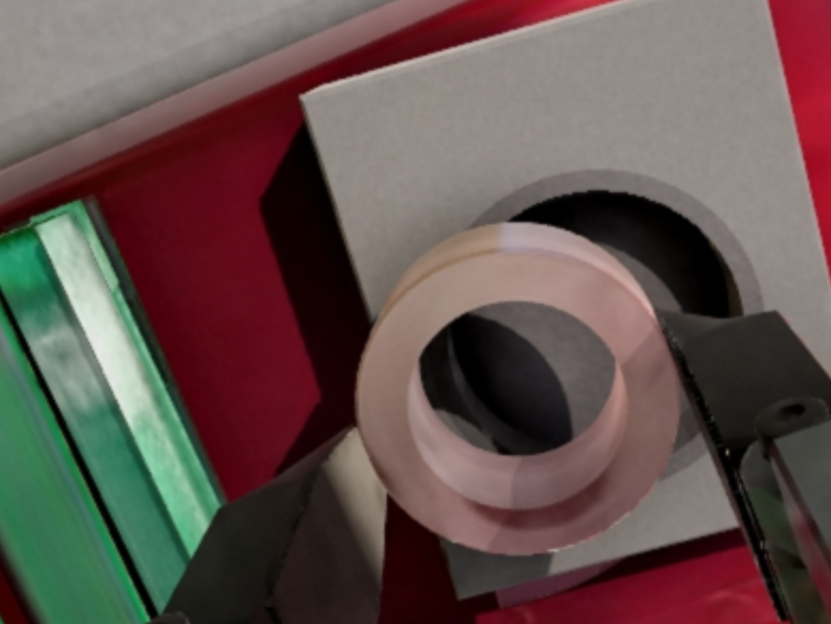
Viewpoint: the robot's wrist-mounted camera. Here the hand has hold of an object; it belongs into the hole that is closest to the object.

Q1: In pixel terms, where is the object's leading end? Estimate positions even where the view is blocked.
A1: (517,364)
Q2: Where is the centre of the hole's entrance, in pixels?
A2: (595,337)
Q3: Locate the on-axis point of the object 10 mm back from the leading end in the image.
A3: (517,388)
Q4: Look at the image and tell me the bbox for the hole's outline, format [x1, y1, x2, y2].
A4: [447, 191, 744, 475]
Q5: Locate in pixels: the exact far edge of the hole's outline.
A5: (624,472)
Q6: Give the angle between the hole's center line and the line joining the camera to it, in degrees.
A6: 19
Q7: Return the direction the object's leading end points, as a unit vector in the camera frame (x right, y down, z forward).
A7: [0.03, -0.20, 0.98]
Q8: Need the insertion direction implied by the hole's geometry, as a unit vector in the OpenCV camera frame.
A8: [0.00, -0.20, 0.98]
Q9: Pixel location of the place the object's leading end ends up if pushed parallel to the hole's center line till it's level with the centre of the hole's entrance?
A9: (515,343)
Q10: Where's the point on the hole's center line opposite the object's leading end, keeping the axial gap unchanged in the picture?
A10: (602,357)
